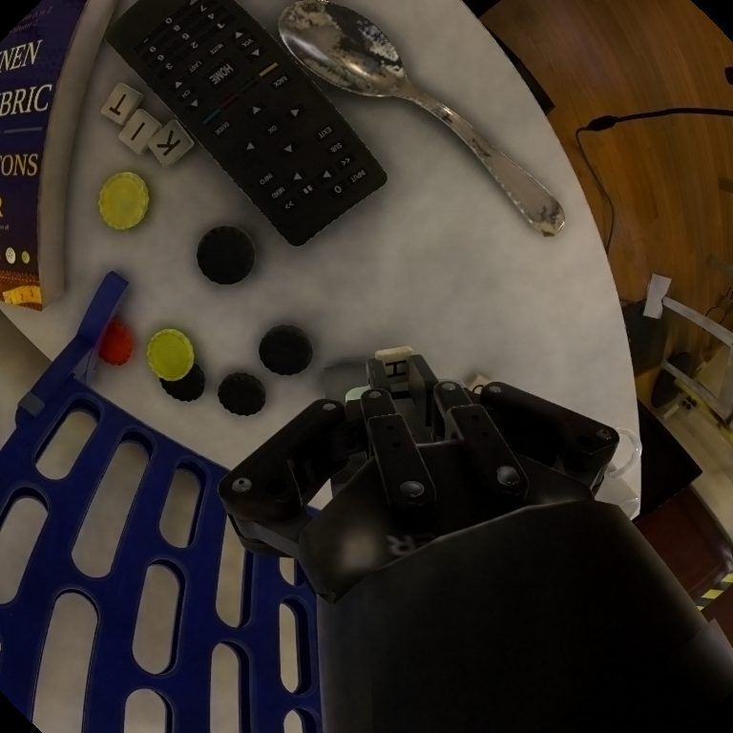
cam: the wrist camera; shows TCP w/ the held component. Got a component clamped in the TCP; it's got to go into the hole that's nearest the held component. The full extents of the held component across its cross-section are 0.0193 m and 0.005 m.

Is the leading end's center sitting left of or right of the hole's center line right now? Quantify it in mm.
Left, 1 mm
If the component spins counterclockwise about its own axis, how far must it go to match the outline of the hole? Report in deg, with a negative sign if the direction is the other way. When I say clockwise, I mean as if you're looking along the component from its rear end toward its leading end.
-9
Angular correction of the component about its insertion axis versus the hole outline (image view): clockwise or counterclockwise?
clockwise
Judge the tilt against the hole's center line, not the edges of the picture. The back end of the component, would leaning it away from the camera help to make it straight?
No
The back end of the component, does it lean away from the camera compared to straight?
Yes
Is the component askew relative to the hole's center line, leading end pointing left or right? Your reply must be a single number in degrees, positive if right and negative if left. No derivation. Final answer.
1
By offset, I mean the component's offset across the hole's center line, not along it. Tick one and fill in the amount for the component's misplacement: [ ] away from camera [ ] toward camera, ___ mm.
Toward camera, 2 mm
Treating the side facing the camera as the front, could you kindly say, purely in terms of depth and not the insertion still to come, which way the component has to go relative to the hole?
Toward the back
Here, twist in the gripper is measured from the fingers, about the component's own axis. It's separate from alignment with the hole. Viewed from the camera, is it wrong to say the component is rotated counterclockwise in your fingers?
No
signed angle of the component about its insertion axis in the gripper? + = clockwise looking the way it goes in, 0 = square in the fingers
-10°
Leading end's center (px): (394, 382)
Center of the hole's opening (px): (394, 395)
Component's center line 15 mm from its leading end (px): (394, 357)
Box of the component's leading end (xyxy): [375, 377, 412, 388]
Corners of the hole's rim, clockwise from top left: (375, 393), (411, 390), (414, 397), (377, 401)
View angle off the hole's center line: 52 degrees
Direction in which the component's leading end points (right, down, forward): [0.03, 0.87, 0.49]
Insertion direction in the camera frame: [0.01, 0.84, 0.54]
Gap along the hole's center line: 10 mm
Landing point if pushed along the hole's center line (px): (393, 397)
